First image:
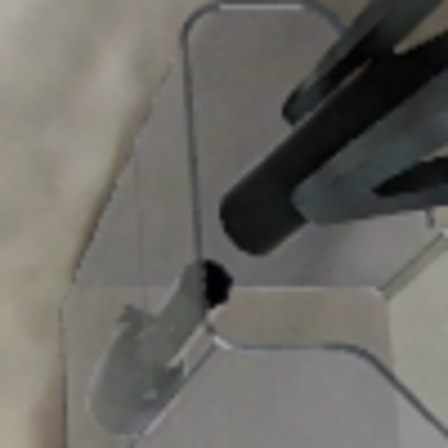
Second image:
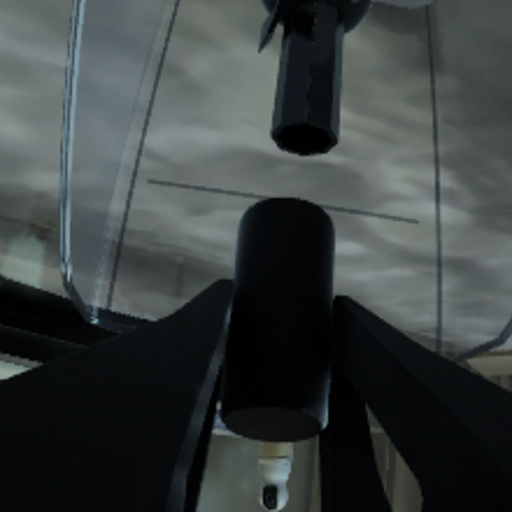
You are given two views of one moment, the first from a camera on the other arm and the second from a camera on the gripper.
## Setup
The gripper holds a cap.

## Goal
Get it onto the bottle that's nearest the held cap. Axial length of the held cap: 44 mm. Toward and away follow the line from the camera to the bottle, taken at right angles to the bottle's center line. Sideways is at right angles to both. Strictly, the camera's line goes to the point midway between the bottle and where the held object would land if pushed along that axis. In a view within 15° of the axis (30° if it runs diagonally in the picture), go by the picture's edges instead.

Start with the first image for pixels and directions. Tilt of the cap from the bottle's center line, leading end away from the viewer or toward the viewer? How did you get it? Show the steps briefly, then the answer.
If it were straight, the cap would be seen about 41° from end-on
It's seen about 53° from end-on
Its rear end leans 53 - 41 = 12° away from the viewer, so its leading end points toward the viewer
So: Toward

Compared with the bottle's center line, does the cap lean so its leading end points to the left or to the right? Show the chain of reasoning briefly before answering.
Leading end at [251, 220]
30 mm back along its center line: [347, 136]
If it were straight, that would be at [313, 135]
The difference has a component of 29.0 px to the right
At about 4.43 px/mm, that's 29.0 / 4.43 = 6.5 mm
Its rear end leans asin(6.5 / 30) = 13° that way, so its leading end points to the left
So: Left

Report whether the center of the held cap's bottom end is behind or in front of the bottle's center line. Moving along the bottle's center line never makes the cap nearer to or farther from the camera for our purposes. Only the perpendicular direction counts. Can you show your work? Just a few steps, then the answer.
The first image: leading end at [251, 220], bottle at [205, 283]
The second image: leading end at [286, 229], bottle at [304, 139]
Let g be the gap along the axis, d the offset away from the first image's camera, and s the offset to the right in the first image
s ≈ 0.2 mm
In the first image it looks 17.4 mm out along the axis: 0.6 g + 0.8 d = 17.4
In the second image it looks 19.5 mm out along the axis: 0.84 g - 0.38 d - 0.38 s = 19.5
Solving: g = 24.7 mm, d = 3.2 mm
So: Behind

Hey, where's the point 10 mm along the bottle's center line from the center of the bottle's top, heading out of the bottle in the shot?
[220, 263]

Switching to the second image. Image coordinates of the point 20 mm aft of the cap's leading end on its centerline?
[281, 309]

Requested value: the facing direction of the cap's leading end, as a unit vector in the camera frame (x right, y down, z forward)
[0.06, -0.79, 0.61]

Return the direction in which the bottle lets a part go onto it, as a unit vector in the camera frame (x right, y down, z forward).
[0.09, -0.93, 0.36]

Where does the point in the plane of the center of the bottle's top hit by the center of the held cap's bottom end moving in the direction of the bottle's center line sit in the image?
[295, 132]

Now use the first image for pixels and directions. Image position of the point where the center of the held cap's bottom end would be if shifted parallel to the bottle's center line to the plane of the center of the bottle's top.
[212, 275]

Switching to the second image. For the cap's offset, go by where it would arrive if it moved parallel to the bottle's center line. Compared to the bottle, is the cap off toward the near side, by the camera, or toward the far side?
Toward the near side, 2.5 mm.

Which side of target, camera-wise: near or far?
Near.

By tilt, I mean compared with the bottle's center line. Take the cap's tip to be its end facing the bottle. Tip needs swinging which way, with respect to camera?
Toward the camera.

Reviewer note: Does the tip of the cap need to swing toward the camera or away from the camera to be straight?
The tip needs to swing 17° toward the camera.
